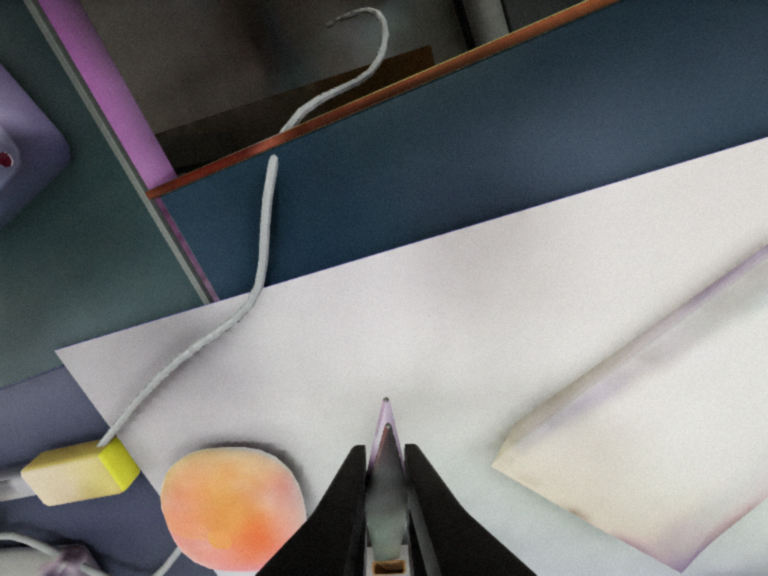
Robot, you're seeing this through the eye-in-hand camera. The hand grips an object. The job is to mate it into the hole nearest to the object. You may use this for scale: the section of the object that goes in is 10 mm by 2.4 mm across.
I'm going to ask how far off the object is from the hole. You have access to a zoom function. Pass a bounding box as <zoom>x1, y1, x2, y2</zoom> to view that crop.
<zoom>320, 466, 430, 576</zoom>
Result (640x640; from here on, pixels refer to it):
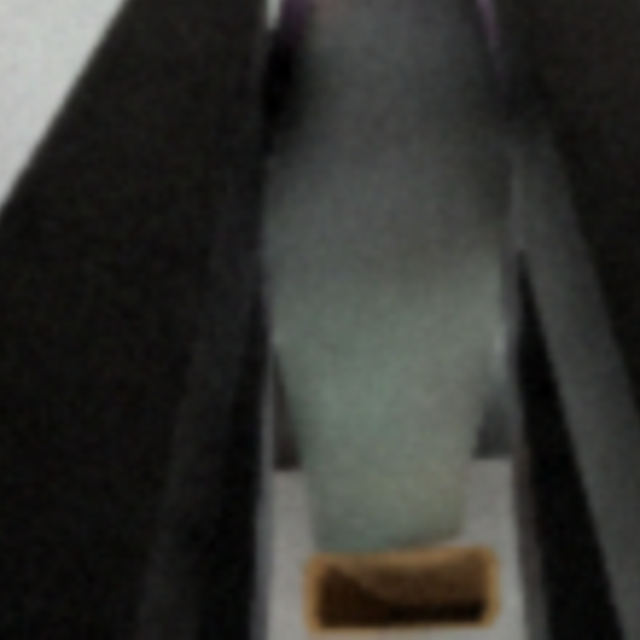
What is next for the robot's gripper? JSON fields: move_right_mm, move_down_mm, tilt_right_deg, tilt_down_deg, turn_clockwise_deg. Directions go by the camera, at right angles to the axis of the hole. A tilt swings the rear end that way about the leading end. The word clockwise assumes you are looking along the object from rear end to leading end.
{"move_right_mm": 0.1, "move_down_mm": 2.8, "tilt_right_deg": -15, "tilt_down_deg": -1, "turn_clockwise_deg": 4}
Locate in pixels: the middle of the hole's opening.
[400, 590]
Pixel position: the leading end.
[386, 533]
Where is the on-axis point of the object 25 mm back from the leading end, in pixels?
[387, 457]
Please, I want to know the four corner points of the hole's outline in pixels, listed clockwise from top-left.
[317, 559], [485, 550], [487, 623], [316, 631]
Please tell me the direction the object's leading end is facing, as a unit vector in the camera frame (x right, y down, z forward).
[0.00, 0.66, 0.75]
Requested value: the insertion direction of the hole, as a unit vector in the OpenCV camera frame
[0.26, 0.65, 0.71]
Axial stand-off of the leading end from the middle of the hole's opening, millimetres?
3.0 mm
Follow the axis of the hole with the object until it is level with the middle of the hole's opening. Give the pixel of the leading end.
[398, 542]
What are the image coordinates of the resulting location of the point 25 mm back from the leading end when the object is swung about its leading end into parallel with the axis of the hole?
[277, 451]
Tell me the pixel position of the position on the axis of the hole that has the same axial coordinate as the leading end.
[389, 582]
